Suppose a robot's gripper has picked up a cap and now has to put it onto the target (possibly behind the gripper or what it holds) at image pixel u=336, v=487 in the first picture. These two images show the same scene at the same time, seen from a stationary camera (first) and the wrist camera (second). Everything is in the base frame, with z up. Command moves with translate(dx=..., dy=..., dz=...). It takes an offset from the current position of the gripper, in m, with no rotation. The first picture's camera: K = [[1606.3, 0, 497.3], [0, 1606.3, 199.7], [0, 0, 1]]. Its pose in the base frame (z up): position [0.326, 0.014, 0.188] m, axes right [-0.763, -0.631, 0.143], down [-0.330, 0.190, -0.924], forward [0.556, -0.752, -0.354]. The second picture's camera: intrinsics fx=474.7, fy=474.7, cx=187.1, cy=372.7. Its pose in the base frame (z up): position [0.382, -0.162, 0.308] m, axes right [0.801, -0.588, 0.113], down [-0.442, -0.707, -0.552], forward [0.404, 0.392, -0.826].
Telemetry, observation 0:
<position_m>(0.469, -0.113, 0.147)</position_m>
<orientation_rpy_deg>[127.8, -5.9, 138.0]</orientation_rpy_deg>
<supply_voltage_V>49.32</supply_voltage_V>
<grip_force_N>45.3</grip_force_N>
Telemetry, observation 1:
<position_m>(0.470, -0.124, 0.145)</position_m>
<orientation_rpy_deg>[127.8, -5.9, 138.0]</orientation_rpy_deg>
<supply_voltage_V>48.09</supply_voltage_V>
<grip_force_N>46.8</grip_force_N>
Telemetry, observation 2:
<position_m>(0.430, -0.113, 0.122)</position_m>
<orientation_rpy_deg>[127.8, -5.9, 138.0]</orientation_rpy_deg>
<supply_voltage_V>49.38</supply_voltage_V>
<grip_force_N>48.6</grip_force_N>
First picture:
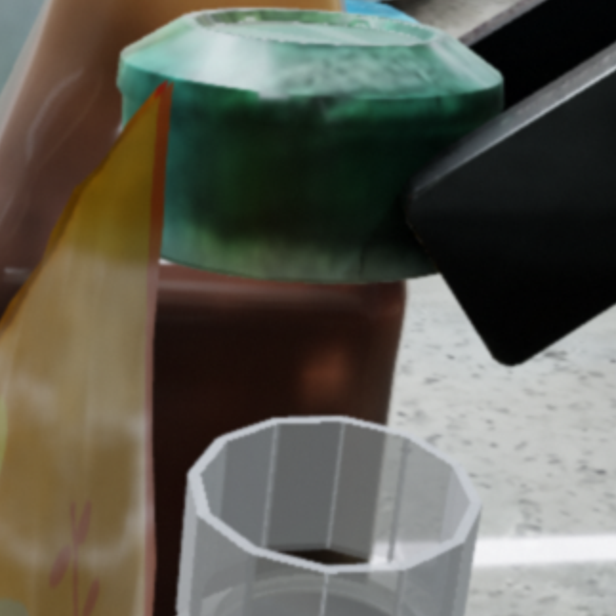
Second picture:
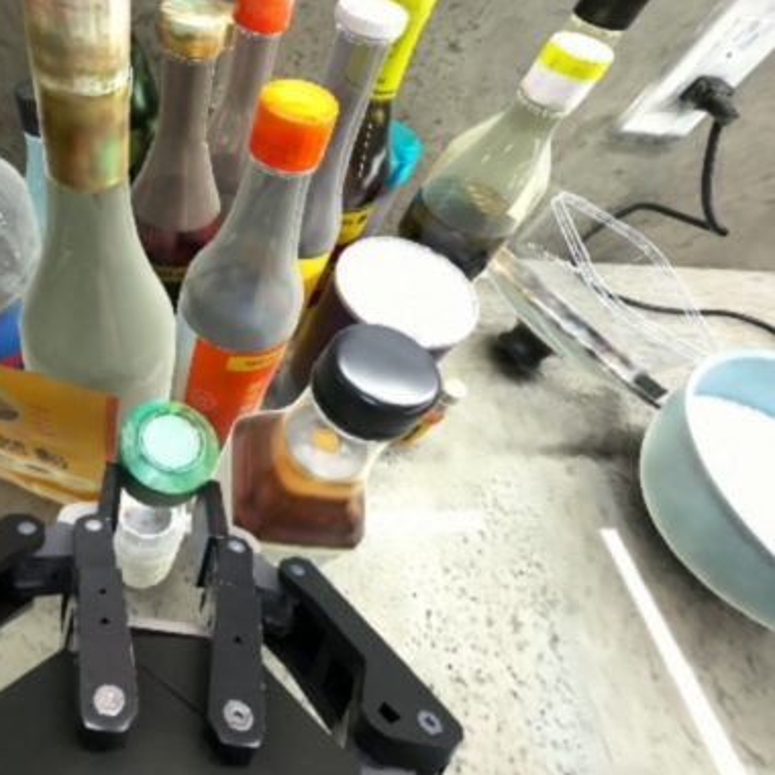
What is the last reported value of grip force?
48.6 N
